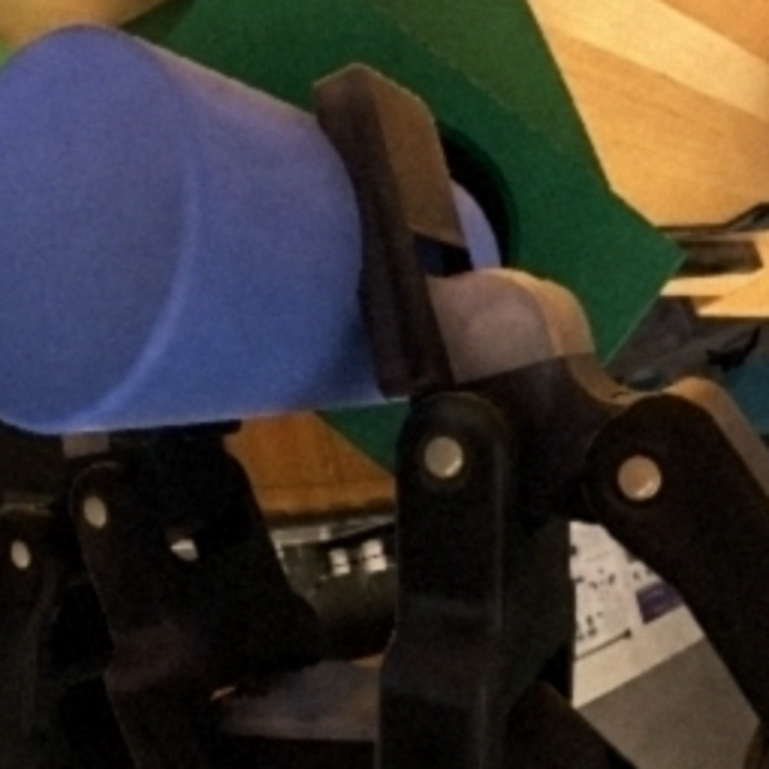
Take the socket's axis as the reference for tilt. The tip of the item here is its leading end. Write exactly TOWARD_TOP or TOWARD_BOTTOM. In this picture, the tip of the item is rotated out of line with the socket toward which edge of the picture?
TOWARD_BOTTOM

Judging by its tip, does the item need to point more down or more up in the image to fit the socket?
up

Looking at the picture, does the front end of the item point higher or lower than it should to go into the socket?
lower

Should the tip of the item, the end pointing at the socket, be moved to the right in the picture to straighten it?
No

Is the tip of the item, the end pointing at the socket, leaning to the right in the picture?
Yes

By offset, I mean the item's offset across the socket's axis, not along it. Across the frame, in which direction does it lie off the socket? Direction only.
left

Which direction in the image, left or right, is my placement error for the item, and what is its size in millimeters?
Left, 1.1 mm

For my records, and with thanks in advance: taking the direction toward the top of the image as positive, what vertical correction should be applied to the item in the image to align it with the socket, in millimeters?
+7.8 mm
